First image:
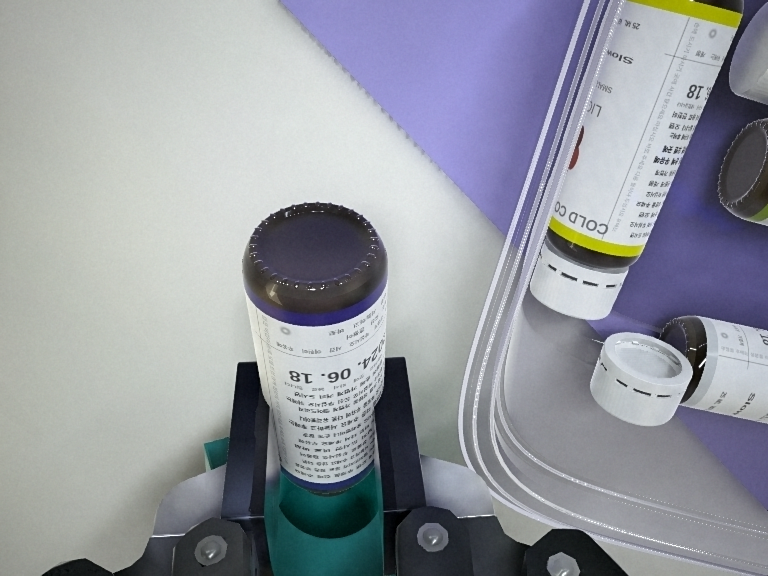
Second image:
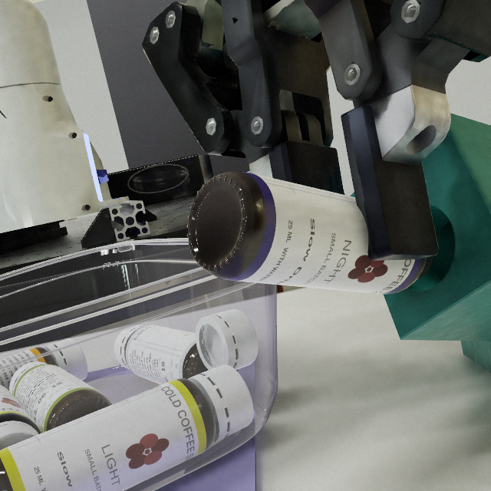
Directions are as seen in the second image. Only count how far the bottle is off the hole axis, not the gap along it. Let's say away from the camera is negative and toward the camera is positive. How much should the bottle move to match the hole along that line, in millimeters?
-1.4 mm
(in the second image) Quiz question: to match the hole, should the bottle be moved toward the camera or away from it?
Away from it
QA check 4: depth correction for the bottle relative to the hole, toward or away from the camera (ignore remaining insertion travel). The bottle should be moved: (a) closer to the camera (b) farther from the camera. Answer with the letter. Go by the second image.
b
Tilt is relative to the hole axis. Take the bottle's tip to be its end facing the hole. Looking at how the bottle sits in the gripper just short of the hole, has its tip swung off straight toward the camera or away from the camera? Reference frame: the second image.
Its tip has swung 7° away from the camera.
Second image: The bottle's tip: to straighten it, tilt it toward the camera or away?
Toward, by 7°.
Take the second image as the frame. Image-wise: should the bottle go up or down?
Up
